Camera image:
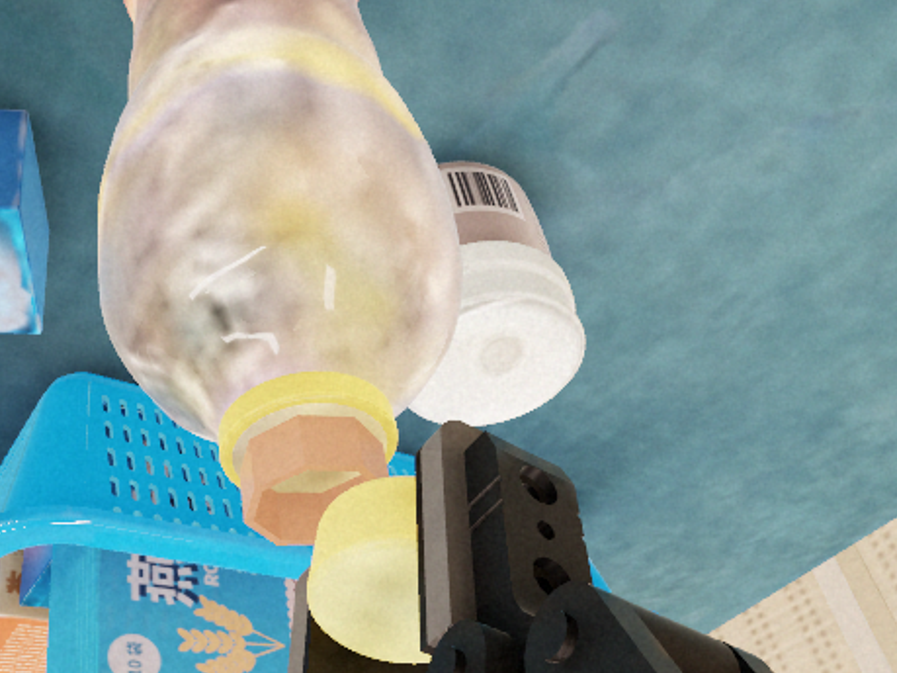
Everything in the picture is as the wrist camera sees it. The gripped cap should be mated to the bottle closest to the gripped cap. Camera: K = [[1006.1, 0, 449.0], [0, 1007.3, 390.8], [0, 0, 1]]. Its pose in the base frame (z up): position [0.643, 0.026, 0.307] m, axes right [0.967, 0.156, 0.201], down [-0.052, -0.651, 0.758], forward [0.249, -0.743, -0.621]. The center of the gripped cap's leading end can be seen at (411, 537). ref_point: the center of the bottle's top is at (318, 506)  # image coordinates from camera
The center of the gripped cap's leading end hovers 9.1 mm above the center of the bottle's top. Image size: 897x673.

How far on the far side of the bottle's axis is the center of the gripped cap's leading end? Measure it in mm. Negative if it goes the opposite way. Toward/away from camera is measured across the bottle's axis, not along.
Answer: -0.3
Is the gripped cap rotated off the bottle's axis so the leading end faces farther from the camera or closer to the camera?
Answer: farther
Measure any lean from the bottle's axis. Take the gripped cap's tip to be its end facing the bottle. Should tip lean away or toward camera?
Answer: toward
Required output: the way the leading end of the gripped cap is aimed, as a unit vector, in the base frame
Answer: [0.26, -0.14, -0.95]
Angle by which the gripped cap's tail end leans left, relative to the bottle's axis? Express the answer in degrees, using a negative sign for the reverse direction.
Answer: 13
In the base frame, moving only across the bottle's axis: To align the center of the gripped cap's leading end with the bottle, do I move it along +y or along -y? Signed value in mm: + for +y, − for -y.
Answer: -2.8
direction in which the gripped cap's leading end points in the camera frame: [0.04, -0.65, 0.76]
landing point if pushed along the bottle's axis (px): (401, 490)
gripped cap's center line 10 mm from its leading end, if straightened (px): (423, 594)
